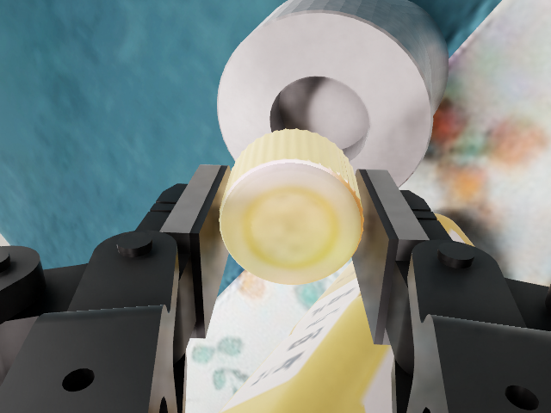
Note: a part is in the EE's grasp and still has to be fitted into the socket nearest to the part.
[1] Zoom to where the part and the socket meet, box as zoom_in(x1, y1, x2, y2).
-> zoom_in(140, 0, 480, 340)
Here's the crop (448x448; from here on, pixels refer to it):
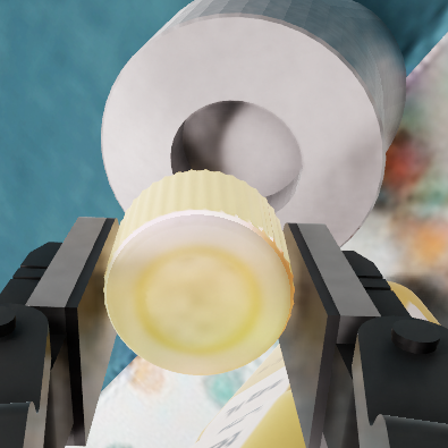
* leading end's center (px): (200, 249)
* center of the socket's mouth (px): (234, 165)
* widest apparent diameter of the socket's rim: 133 px
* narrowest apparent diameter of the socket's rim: 120 px
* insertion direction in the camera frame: [0.25, -0.59, 0.77]
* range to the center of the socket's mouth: 14.1 cm
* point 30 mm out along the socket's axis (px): (207, 233)
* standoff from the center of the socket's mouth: 38.1 mm
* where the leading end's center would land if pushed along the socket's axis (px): (236, 159)

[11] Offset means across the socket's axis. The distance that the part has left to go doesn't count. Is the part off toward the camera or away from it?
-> toward

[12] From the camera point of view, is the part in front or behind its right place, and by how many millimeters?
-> In front, 1.7 mm

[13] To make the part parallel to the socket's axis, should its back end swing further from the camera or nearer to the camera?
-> further

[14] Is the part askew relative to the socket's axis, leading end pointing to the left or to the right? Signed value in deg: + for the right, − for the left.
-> -8

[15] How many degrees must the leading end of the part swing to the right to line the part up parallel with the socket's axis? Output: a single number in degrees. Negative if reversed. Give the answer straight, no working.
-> 8
